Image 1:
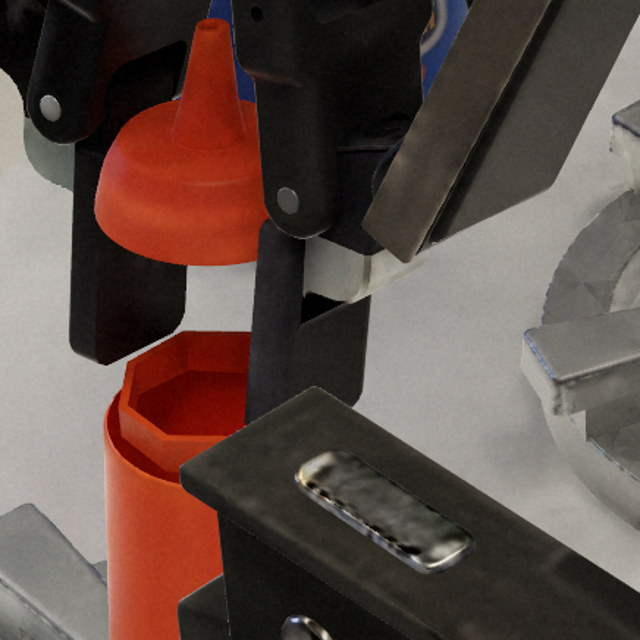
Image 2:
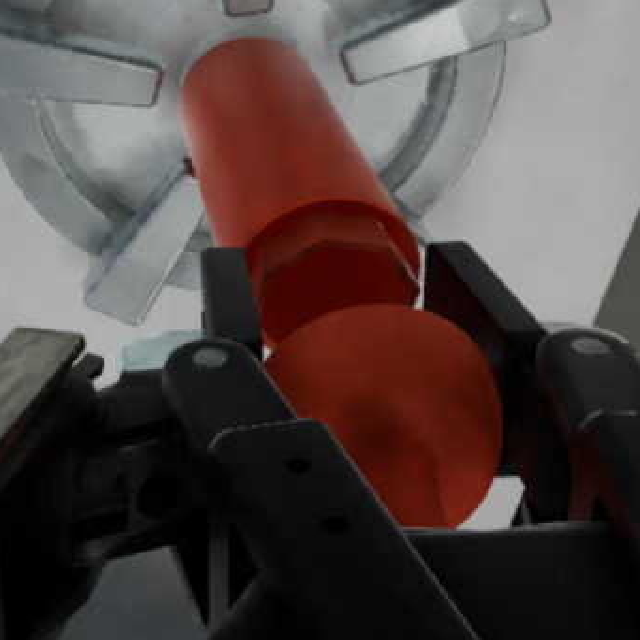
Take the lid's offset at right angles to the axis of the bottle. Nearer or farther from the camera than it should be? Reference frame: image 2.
nearer
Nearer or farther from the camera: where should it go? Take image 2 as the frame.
farther
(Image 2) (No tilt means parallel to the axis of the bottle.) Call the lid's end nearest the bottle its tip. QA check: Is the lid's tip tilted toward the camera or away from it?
The tip is tilted 7.6° away from the camera.
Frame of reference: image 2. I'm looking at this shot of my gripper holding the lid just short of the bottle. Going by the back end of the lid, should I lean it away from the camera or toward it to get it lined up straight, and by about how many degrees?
Away from the camera, 7.6°
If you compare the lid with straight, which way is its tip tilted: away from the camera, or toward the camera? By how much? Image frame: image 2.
Away from the camera, 7.6 degrees
